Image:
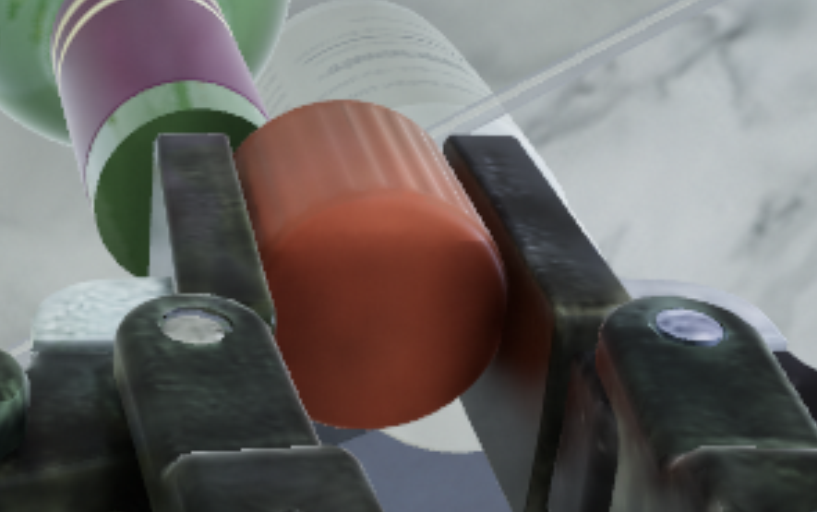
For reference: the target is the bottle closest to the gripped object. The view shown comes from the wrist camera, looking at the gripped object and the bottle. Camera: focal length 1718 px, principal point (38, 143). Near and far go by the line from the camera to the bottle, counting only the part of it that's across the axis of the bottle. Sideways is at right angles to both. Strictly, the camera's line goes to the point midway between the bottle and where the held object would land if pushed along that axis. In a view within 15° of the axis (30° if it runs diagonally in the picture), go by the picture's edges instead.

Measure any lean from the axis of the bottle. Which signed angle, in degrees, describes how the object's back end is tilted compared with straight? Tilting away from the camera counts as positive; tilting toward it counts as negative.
-2°

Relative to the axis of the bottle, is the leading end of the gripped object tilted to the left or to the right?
Right

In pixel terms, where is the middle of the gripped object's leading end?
(332, 212)

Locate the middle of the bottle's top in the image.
(193, 201)

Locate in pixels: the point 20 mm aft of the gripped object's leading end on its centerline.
(371, 309)

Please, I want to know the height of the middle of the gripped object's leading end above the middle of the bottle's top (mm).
8.2 mm

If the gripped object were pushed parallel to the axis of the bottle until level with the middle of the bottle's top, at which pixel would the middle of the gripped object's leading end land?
(314, 177)
